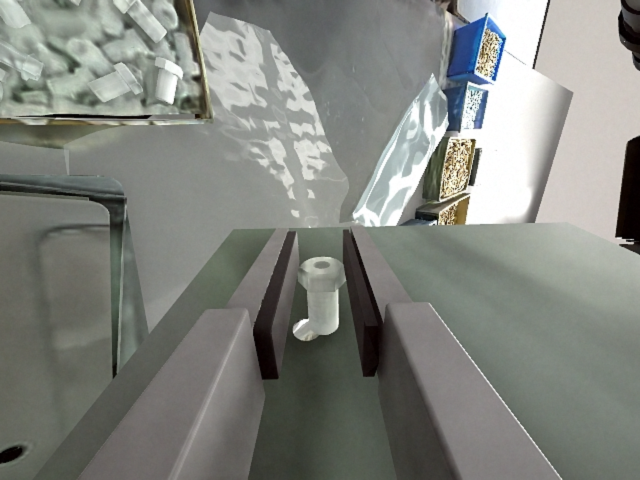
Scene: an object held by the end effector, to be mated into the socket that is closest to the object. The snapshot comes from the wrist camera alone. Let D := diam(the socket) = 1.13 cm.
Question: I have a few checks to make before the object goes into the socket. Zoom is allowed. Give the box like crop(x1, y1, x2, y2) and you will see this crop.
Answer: crop(240, 220, 400, 380)
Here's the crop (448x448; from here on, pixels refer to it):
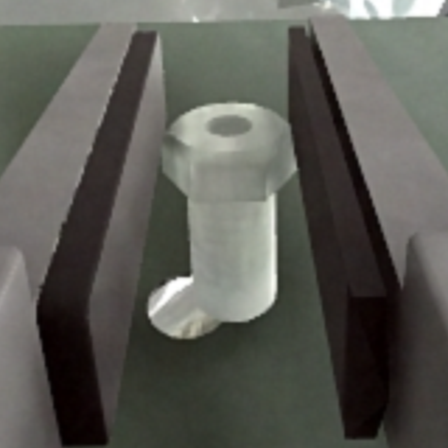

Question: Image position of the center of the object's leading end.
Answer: (234, 295)

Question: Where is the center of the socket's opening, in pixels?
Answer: (188, 303)

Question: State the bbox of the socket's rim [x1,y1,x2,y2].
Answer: [147, 272, 229, 338]

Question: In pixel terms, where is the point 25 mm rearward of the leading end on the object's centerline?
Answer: (228, 125)

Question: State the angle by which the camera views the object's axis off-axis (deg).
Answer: 50 degrees

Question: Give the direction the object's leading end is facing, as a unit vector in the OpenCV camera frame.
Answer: [0.03, 0.94, 0.33]

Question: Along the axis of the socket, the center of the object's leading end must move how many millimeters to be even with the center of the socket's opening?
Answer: 3.7 mm

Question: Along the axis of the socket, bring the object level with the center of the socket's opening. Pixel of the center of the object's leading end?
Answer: (235, 315)

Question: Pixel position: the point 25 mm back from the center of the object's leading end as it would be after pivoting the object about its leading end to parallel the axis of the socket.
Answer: (229, 142)

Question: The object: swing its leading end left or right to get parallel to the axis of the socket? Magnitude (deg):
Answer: 0 degrees

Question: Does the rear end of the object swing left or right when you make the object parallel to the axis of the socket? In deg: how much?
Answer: 0 degrees

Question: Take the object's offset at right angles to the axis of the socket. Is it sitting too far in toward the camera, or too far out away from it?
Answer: Too far in toward the camera

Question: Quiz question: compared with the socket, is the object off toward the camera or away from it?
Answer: Toward it

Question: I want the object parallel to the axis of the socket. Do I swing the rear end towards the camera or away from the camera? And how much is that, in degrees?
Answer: towards, 9 degrees

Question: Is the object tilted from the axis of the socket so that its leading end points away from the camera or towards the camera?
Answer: towards
